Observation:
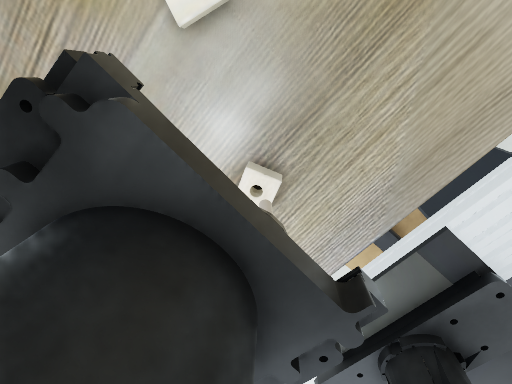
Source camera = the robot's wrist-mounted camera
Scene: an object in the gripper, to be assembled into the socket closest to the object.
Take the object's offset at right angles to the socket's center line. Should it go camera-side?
No.
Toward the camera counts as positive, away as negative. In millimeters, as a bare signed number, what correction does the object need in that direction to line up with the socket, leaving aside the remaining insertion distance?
-2.6
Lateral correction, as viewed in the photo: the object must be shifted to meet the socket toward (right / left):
Left
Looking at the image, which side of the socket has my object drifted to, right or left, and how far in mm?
Right, 8.6 mm
